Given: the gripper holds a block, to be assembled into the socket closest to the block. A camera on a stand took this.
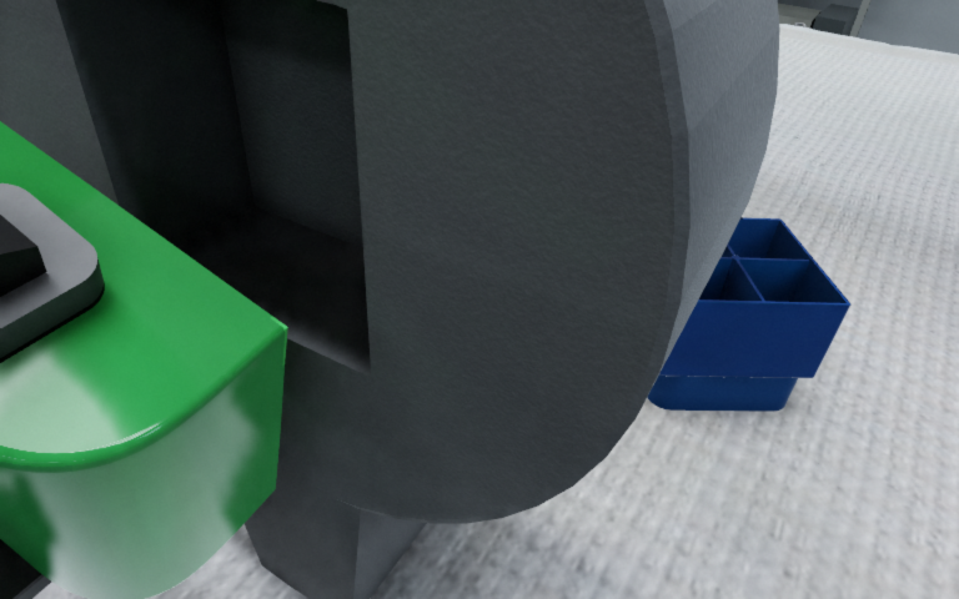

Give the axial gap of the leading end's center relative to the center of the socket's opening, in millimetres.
15.2 mm
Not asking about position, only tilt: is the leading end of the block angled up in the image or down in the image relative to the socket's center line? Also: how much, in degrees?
Up, 5 degrees
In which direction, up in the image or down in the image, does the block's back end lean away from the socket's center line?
Down
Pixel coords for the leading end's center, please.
(150,328)
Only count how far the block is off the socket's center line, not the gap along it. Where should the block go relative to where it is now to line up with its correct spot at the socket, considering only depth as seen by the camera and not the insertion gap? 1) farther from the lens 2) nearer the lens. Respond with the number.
2
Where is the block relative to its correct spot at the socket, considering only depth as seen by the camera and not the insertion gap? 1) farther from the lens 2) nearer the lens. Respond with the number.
1
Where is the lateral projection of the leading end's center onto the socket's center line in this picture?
(139,206)
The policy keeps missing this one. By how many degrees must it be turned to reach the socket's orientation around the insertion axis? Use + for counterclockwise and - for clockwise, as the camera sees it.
18°
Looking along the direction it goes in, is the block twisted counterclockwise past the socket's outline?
No.
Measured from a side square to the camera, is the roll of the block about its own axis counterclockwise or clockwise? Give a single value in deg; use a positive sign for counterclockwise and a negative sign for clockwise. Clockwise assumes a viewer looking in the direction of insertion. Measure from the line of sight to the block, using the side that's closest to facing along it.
30
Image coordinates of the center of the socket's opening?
(214,172)
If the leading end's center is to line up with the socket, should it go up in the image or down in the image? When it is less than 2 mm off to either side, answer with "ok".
Up
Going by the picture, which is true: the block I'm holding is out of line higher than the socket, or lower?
lower
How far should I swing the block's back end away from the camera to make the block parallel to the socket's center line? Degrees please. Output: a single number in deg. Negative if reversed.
-4
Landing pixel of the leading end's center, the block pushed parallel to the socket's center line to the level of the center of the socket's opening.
(213,289)
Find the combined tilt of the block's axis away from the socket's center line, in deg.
7 degrees
